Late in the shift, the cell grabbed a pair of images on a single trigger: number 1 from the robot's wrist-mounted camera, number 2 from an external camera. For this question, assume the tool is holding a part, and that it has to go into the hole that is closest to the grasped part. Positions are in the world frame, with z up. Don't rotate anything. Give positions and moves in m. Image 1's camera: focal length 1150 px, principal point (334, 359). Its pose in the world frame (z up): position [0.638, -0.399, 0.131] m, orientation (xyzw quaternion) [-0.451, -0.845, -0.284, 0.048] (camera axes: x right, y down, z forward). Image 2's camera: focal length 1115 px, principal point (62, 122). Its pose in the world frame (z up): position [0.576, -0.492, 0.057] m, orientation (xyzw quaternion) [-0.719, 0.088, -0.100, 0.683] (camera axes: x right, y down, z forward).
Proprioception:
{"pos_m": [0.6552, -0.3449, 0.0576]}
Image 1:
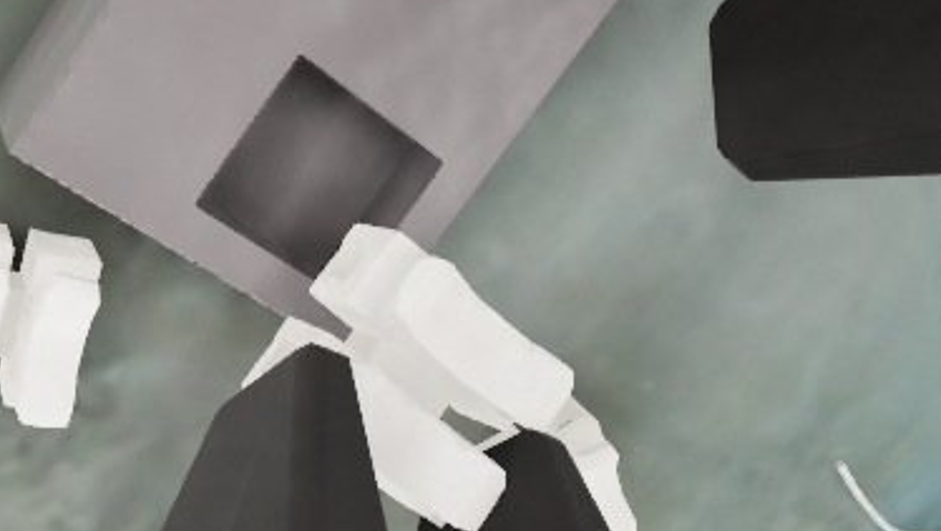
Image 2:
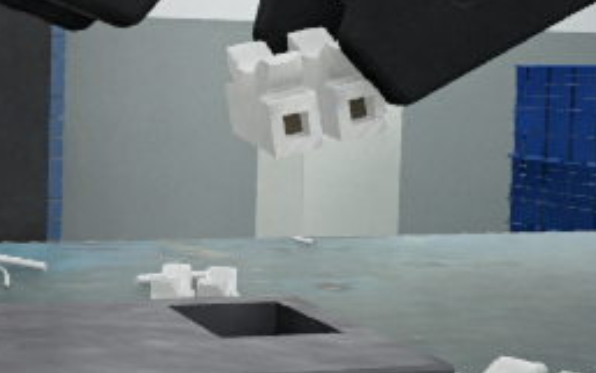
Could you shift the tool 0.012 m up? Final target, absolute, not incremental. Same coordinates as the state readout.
[0.6552, -0.3449, 0.0696]
